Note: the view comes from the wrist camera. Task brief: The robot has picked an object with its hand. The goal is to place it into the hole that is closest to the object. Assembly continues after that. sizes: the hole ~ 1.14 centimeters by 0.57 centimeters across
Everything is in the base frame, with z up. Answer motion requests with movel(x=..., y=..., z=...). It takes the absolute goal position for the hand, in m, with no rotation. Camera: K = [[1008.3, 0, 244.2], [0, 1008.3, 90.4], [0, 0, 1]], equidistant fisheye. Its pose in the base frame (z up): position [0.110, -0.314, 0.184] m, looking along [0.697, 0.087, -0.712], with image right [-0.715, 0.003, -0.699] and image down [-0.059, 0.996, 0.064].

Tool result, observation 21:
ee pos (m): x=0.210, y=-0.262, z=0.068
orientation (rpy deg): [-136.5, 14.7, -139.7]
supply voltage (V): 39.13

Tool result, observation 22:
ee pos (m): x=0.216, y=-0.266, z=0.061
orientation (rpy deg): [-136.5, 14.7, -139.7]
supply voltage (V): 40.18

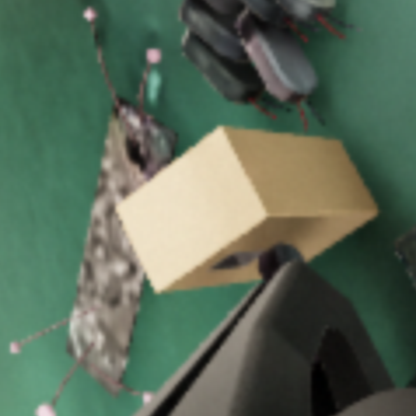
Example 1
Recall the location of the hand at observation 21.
x=0.210, y=-0.262, z=0.068
